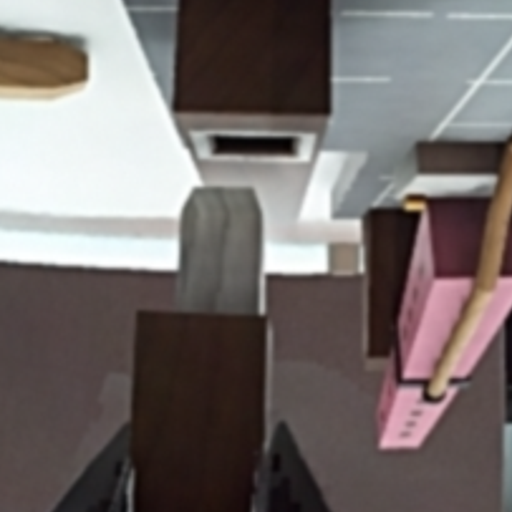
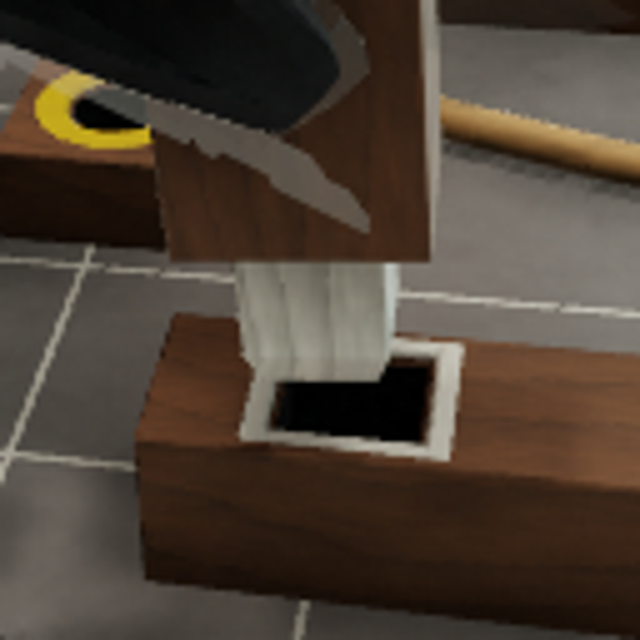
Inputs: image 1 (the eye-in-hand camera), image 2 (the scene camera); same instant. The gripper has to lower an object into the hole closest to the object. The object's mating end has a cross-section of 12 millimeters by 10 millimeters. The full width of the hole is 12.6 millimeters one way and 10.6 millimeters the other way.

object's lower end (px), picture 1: [226, 195]
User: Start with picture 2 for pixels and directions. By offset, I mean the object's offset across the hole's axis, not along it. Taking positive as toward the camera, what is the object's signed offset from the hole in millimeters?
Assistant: +3 mm
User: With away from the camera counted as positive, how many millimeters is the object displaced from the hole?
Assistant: -3 mm
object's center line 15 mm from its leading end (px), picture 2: [311, 207]
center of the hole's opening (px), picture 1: [253, 147]
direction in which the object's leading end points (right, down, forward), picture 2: [0.12, 0.79, 0.61]
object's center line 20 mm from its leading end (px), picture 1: [220, 352]
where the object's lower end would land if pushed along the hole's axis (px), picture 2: [324, 412]
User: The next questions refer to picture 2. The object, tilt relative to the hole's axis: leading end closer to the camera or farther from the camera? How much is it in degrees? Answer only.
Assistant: 0 deg
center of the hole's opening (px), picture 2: [353, 390]
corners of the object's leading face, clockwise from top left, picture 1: [188, 184], [257, 186], [260, 205], [196, 203]
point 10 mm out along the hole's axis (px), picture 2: [355, 301]
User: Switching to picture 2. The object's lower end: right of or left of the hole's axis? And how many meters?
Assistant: 0.003 m left
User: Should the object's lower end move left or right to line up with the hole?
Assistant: right
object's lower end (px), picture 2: [324, 352]
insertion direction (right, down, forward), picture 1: [0.01, -0.94, 0.33]
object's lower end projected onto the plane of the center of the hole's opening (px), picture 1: [227, 143]
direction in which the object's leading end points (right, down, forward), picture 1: [0.02, -0.92, 0.40]
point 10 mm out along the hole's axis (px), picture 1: [251, 222]
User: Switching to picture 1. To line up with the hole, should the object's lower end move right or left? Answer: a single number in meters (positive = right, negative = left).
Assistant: +0.003
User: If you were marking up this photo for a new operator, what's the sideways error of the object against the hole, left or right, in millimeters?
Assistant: Left, 3 mm
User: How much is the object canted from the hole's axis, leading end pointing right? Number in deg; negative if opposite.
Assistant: +1
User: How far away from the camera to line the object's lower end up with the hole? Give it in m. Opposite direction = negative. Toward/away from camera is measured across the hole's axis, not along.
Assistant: +0.002
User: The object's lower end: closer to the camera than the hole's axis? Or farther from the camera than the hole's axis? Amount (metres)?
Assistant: 0.002 m closer
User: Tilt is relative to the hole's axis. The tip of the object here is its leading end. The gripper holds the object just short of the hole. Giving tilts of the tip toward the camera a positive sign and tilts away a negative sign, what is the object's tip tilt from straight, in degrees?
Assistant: -4°
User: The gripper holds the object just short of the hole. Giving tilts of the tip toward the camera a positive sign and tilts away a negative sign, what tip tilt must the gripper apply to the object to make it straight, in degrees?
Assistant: +4°
